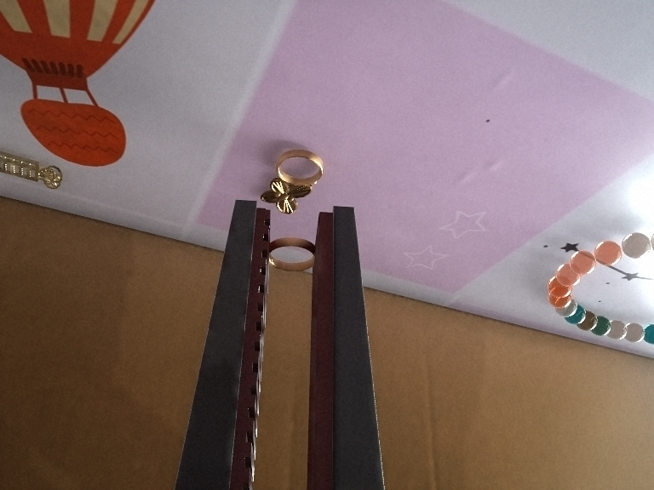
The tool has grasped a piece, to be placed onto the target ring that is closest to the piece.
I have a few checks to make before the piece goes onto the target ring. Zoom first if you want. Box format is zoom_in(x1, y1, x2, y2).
zoom_in(190, 130, 380, 320)
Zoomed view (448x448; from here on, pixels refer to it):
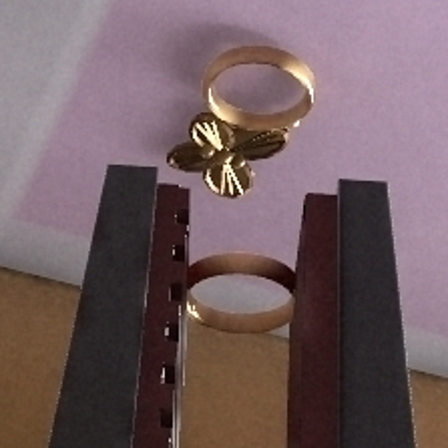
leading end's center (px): (238, 284)
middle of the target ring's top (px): (261, 98)
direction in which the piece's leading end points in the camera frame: [0.01, -0.84, 0.54]
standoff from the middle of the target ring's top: 0.024 m
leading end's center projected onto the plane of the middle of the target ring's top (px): (254, 99)
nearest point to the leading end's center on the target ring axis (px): (245, 284)
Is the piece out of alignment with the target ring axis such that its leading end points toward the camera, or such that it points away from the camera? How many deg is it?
0°
